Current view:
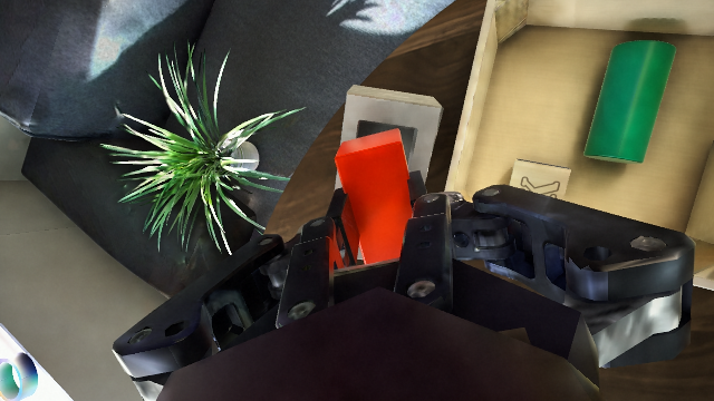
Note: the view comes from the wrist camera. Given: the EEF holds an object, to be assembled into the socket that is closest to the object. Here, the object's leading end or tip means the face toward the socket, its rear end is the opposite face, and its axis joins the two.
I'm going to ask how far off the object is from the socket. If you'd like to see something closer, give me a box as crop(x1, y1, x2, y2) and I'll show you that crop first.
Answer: crop(270, 40, 510, 280)
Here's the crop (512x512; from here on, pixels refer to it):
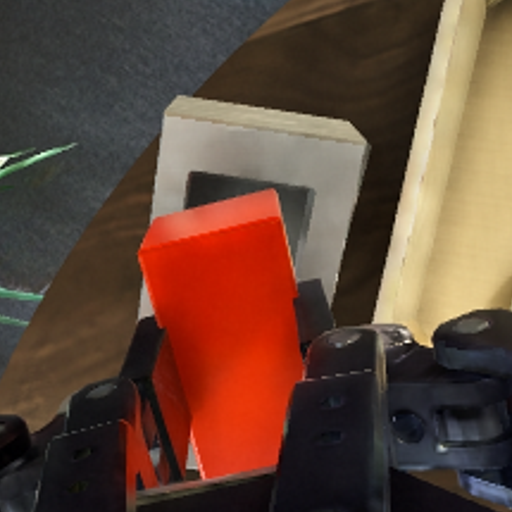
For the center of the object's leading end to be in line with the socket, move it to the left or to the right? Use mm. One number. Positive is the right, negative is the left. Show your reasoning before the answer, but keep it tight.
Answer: Leading end at [242, 322], socket at [231, 300]
Gap along the axis ≈ 10.8 mm
Pushed straight in, it lands at [243, 307]
Its miss has a component of 11.8 px to the right
Scale that way ≈ 3.99 px/mm
Offset = 11.8 / 3.99 = 3.0 mm
Final answer: -3.0
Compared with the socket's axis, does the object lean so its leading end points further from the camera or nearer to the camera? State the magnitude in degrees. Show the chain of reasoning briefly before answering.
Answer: Leading end at [242, 322]
20 mm back along its center line: [241, 354]
If it were straight, that would be at [241, 354]
The difference has a component of 0.5 px nearer to the camera
At about 4.26 px/mm, that's 0.5 / 4.26 = 0.1 mm
Its rear end leans asin(0.1 / 20) = 0° that way
Final answer: 0°
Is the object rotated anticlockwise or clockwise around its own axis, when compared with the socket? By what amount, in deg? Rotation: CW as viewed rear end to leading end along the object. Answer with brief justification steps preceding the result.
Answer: Across its leading end, its midline runs from [184, 335] to [303, 310]
Matched to the socket, that would run from [182, 313] to [303, 332]
So it's rolled about 23° anticlockwise
Final answer: 23° anticlockwise
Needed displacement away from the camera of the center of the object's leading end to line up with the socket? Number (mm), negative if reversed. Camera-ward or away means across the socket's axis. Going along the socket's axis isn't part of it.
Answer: -1.9
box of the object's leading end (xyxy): [151, 186, 327, 442]
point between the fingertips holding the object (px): [239, 342]
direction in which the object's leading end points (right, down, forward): [0.08, -0.36, 0.93]
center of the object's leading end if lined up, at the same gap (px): [230, 314]
